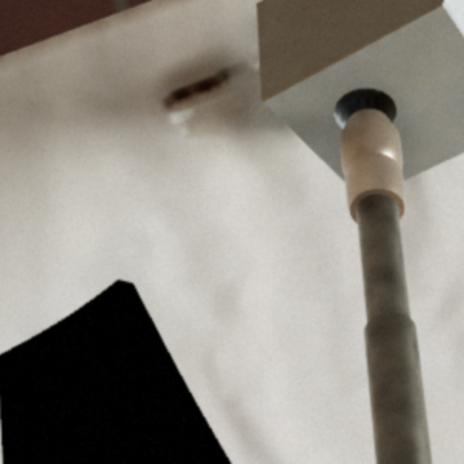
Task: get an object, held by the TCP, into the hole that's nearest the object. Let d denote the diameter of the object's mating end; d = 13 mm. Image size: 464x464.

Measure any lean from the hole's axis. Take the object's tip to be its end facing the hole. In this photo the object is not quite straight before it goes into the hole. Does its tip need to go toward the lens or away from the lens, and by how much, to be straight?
Toward the lens, 7°
